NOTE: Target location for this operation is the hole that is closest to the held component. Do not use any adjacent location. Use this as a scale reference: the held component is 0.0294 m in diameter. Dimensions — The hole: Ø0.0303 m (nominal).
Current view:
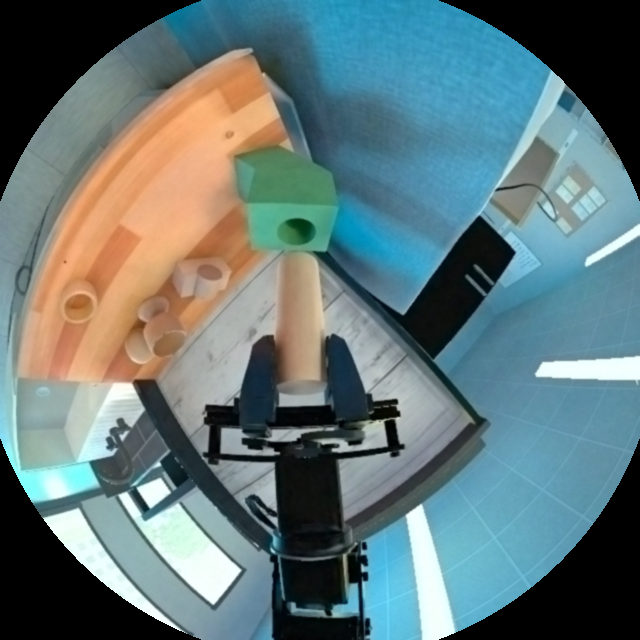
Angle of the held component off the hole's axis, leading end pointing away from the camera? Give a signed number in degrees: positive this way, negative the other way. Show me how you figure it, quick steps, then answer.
If it were straight, the held component would be seen about 54° from end-on
It's seen about 44° from end-on
Its tail end leans 54 - 44 = 10° closer to the camera, so its leading end points farther from the camera
Answer: 10

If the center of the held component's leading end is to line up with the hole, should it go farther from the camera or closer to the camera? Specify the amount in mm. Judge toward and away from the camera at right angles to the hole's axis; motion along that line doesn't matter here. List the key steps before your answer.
Leading end at [298, 266], hole at [296, 232]
Gap along the axis ≈ 27.3 mm
Pushed straight in, it lands at [297, 239]
Its miss has a component of 7.1 px farther from the camera
Scale that way ≈ 0.87 px/mm
Offset = 7.1 / 0.87 = 8.2 mm
Answer: 8.2 mm closer

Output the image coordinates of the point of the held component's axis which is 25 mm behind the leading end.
[298, 293]

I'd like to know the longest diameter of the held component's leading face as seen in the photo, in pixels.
40

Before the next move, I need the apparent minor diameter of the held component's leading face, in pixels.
29

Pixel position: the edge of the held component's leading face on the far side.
[298, 280]

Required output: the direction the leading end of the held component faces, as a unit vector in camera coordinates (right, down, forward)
[-0.08, -0.84, 0.54]

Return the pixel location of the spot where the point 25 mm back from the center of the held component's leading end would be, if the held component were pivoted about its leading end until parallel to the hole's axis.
[298, 296]
